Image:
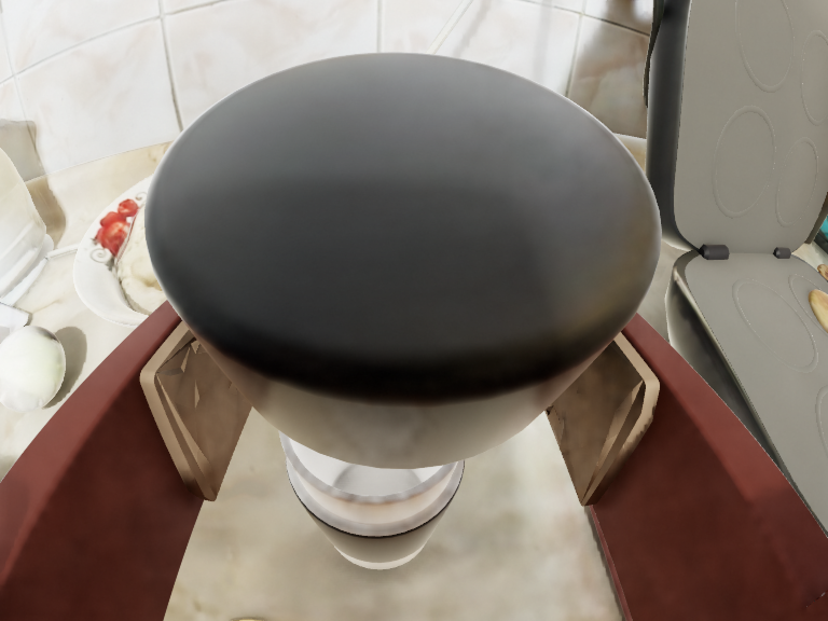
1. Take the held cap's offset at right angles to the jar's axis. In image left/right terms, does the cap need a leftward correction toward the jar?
Yes
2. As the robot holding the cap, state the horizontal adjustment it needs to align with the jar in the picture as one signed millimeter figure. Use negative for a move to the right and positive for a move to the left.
+5 mm
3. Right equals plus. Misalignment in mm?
5 mm
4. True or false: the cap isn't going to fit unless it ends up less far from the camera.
False
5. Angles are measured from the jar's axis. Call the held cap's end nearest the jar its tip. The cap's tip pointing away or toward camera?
away
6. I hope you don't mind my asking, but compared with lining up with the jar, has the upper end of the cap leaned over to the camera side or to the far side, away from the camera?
Camera side
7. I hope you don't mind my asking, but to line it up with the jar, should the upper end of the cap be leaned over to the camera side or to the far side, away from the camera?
Far side
